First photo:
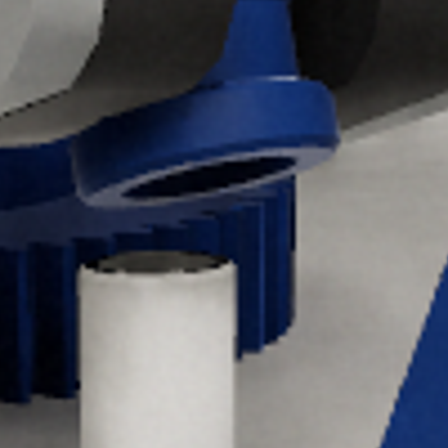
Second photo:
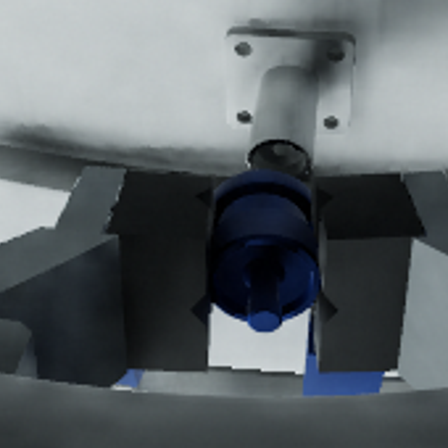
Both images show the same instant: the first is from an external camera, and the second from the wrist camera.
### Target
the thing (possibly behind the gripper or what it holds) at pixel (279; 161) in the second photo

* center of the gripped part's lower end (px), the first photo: (209, 178)
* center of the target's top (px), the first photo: (156, 262)
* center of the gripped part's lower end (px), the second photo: (262, 214)
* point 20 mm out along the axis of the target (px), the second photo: (261, 289)
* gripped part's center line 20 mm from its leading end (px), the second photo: (264, 312)
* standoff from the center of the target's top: 4.9 mm
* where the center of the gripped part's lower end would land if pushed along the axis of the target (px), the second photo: (266, 186)
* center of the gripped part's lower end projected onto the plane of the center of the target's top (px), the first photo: (209, 276)
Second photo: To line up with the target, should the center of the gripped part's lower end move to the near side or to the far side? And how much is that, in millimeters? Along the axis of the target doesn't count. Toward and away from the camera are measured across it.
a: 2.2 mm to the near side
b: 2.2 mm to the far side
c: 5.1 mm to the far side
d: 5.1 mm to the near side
d
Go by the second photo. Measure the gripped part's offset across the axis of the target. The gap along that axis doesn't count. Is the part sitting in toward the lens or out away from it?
out
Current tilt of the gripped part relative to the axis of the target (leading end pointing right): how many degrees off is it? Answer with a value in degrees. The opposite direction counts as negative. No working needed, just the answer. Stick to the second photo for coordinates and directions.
-4.8
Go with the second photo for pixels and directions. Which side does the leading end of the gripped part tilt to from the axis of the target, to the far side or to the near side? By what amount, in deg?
far side, 18.3 degrees
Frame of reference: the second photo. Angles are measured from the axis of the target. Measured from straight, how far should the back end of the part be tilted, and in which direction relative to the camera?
18.3°, away from the camera
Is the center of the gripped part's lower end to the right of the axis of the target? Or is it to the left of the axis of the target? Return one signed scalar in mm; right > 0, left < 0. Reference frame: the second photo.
-1.1
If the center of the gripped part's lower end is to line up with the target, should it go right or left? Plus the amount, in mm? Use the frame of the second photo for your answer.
right, 1.1 mm
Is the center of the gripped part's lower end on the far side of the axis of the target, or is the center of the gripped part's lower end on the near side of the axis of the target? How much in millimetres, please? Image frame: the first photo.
near side, 4.4 mm
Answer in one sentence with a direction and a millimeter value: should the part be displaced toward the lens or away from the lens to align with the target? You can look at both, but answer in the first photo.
It should be displaced 4.4 mm away from the lens.
